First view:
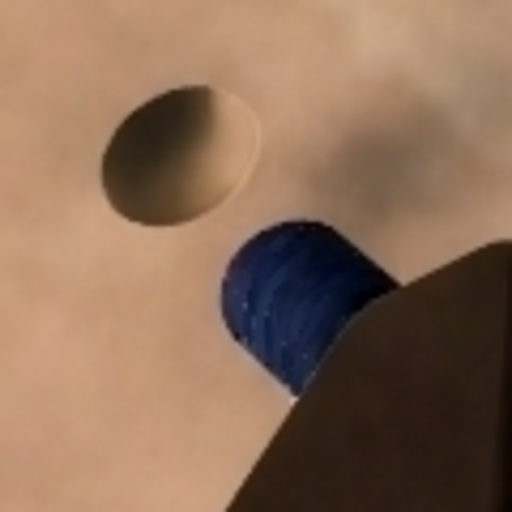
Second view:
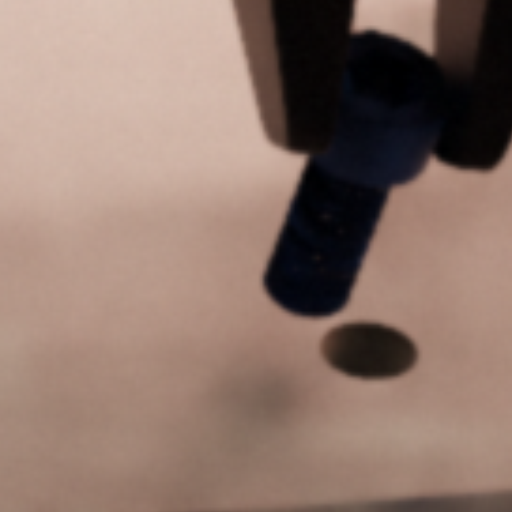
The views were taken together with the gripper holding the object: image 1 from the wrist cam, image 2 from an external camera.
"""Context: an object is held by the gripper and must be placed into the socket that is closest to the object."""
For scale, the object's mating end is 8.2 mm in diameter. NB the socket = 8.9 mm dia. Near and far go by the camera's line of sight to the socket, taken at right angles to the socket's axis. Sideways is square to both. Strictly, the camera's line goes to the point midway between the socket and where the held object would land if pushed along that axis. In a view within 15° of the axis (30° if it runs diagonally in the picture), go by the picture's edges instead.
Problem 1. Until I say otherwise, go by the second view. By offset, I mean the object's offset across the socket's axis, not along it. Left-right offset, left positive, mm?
6.6 mm
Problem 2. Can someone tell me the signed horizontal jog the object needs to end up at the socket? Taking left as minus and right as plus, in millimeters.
+6.6 mm
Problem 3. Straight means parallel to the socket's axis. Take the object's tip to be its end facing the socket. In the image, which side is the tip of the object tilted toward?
Left
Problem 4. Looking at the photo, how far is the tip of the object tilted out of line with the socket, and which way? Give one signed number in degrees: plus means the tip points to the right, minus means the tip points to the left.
-10.8°
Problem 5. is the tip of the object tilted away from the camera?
yes
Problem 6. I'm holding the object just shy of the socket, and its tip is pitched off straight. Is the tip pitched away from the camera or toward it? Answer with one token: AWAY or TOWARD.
AWAY
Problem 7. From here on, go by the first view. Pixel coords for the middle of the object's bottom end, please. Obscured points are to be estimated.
(285, 285)
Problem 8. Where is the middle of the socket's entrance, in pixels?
(180, 158)
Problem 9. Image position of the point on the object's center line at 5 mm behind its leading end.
(322, 318)
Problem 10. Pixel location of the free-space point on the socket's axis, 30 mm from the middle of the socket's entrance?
(400, 496)
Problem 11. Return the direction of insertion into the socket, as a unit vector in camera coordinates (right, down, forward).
[-0.38, -0.50, 0.78]
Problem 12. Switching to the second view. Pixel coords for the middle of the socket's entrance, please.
(368, 350)
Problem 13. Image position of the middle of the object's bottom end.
(304, 290)
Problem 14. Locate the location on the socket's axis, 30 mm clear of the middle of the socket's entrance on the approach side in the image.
(403, 83)
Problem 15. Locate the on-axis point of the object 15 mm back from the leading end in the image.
(349, 177)
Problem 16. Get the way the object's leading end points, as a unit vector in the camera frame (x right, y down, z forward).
[-0.31, 0.70, 0.64]
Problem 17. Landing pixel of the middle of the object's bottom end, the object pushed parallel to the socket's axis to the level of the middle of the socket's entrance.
(298, 344)
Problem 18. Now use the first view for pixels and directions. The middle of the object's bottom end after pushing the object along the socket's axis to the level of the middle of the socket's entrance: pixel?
(244, 222)
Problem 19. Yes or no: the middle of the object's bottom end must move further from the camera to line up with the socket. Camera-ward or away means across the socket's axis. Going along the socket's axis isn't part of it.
no
